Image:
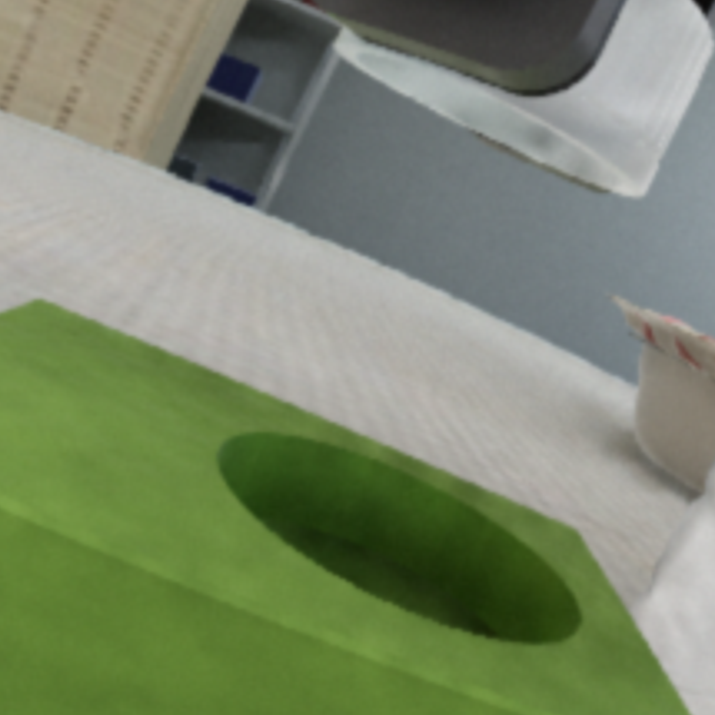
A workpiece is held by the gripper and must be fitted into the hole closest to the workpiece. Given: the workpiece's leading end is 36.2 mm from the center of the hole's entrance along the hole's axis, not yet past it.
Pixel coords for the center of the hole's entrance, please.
[404, 526]
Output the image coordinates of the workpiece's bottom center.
[488, 120]
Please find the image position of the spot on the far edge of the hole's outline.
[417, 477]
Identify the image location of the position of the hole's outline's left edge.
[224, 441]
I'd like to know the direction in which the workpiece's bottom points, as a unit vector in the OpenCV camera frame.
[-0.44, 0.84, 0.31]
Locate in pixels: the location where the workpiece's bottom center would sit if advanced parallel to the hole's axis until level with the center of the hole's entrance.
[320, 468]
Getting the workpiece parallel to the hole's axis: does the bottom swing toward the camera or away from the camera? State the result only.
Toward
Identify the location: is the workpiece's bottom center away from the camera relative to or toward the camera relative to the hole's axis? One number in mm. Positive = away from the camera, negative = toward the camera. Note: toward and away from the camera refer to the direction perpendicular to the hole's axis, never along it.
5.2
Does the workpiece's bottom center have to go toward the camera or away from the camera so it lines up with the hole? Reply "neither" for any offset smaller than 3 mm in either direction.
Toward
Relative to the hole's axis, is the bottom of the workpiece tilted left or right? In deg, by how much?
Left, 0.2°
